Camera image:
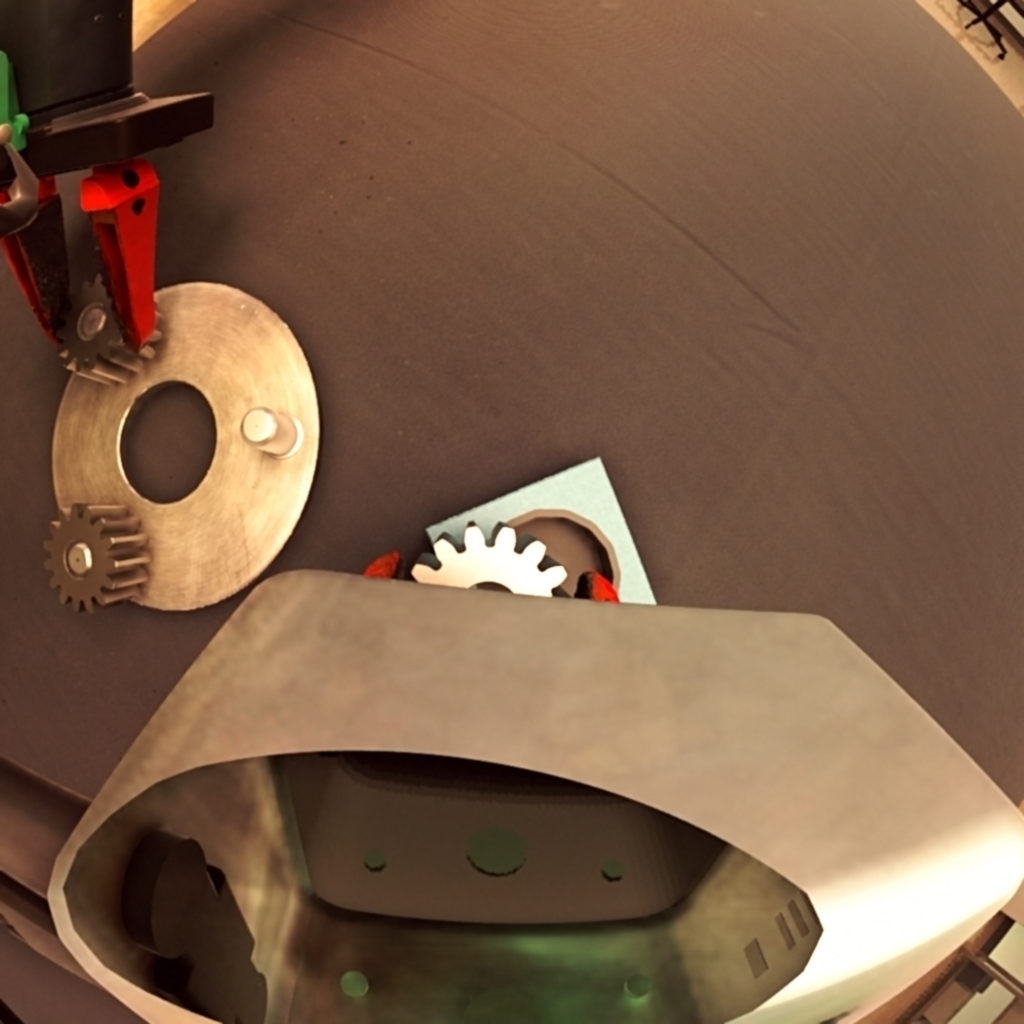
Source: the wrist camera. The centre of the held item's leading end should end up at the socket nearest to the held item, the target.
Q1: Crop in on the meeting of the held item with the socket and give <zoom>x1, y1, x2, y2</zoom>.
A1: <zoom>280, 360, 710, 790</zoom>
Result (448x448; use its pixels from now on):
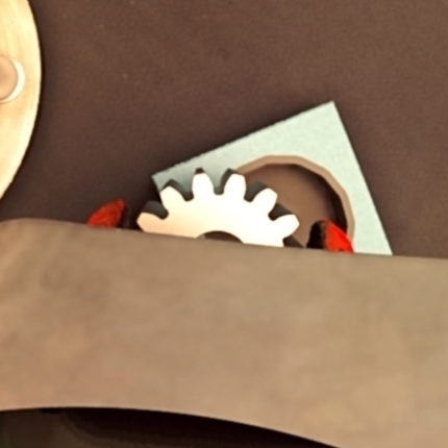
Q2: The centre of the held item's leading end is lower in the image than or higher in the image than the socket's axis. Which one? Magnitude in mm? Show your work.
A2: Leading end at [213, 243], socket at [281, 231]
Gap along the axis ≈ 25.5 mm
Pushed straight in, it lands at [209, 229]
Its miss has a component of 2.7 px toward the top of the picture
Scale that way ≈ 3.04 px/mm
Offset = 2.7 / 3.04 = 0.9 mm
Answer: Higher, 0.9 mm
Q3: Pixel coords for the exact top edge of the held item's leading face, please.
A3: [213, 166]
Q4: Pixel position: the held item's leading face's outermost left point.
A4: [136, 243]
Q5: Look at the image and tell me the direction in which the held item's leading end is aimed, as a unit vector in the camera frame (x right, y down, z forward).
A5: [-0.09, -0.03, 1.00]
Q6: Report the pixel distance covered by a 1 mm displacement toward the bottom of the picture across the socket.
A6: 3.0
